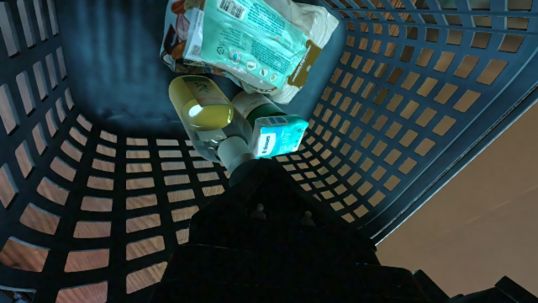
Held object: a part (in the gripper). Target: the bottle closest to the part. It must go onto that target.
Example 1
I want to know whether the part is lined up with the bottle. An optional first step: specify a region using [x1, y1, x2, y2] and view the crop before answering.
[180, 110, 280, 210]
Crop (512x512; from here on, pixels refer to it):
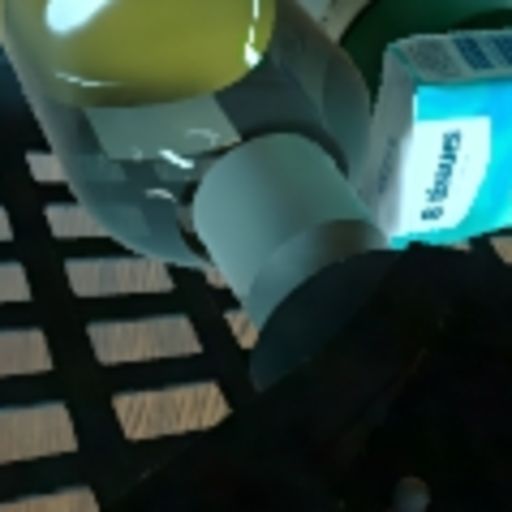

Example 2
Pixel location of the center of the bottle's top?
(325, 285)

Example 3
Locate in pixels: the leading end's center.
(350, 332)

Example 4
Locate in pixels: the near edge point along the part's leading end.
(311, 275)

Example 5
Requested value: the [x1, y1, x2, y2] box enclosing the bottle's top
[249, 222, 395, 345]

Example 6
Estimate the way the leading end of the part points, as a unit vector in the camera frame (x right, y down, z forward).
[-0.52, -0.59, 0.62]

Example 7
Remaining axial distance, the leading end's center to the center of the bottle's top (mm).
14.4 mm

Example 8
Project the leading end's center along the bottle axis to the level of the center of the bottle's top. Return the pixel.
(310, 271)

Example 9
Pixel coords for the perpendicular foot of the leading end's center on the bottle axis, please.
(364, 345)

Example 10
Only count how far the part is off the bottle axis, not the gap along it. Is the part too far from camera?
No
